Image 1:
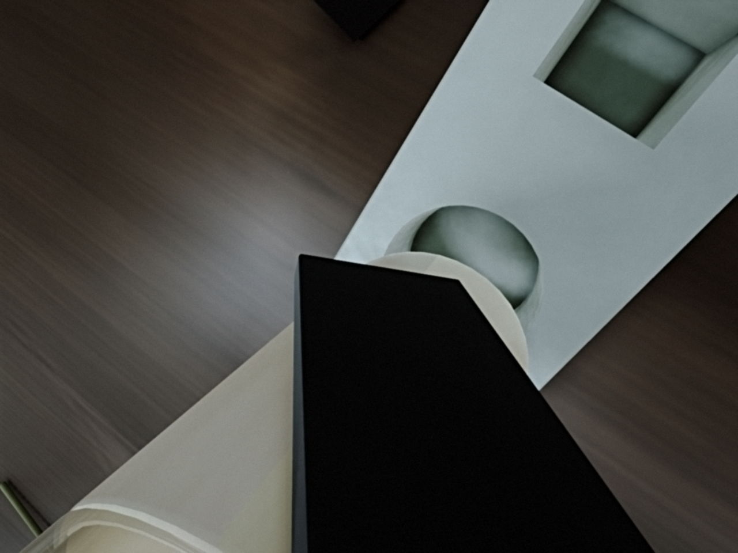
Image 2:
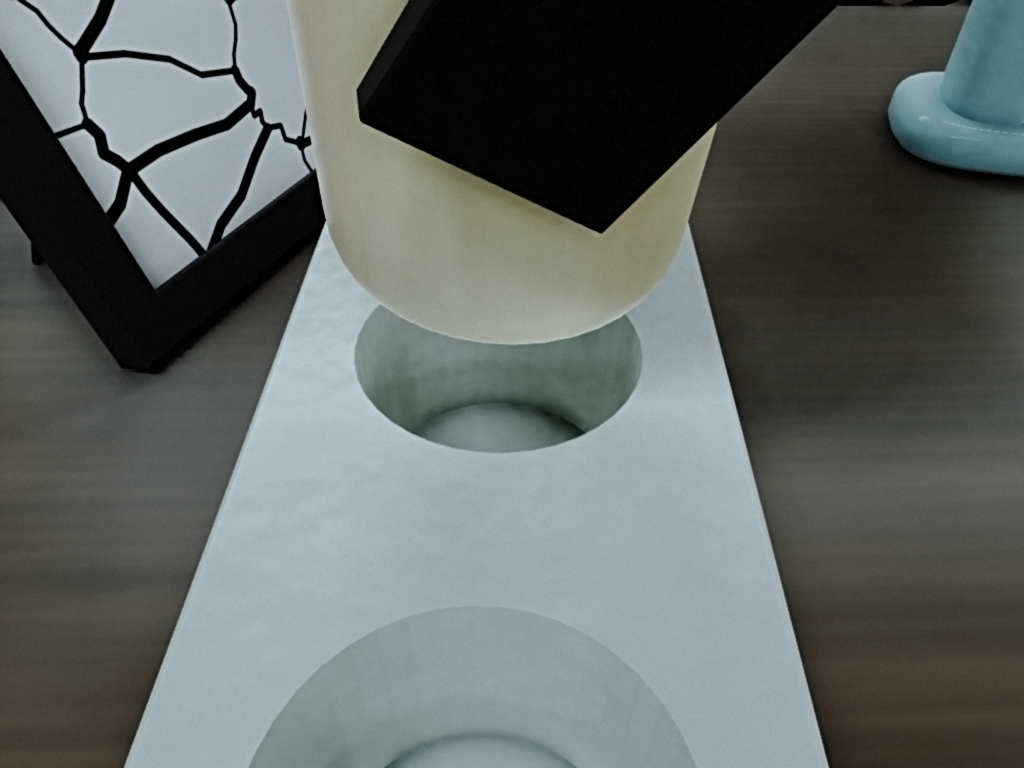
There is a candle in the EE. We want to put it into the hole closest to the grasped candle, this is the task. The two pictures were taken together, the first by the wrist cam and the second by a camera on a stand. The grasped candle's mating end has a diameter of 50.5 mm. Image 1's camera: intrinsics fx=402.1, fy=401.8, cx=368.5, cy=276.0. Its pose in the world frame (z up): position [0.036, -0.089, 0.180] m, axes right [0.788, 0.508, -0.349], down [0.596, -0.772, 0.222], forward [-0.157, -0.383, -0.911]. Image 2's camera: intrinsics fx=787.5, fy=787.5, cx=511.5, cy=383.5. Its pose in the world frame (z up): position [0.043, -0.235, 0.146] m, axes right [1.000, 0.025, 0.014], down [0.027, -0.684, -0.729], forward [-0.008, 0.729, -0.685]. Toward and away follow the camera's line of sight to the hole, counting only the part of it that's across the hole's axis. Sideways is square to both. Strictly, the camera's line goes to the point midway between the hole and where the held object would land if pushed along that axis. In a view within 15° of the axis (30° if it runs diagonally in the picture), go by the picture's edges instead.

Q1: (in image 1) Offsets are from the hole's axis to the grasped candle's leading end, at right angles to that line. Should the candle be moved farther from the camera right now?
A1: No

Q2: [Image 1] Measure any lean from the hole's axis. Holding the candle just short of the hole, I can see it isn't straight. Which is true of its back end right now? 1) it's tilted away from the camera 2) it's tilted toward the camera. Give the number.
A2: 1

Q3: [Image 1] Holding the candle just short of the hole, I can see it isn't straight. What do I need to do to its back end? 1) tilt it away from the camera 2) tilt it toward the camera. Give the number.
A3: 2
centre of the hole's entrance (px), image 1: (455, 286)
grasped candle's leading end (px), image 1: (423, 341)
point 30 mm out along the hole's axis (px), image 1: (437, 316)
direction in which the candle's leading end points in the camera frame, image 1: [0.40, -0.37, 0.84]
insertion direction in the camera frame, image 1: [0.35, -0.22, 0.91]
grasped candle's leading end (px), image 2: (505, 219)
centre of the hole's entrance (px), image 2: (498, 345)
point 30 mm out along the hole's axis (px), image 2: (499, 197)
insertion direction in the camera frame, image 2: [-0.01, 0.73, 0.68]
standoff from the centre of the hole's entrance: 0.0308 m
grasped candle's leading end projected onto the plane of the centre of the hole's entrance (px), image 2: (503, 374)
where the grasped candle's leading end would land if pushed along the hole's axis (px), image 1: (444, 306)

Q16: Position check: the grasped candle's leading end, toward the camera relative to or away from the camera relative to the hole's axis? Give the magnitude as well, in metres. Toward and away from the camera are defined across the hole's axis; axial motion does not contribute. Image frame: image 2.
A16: toward, 0.0077 m
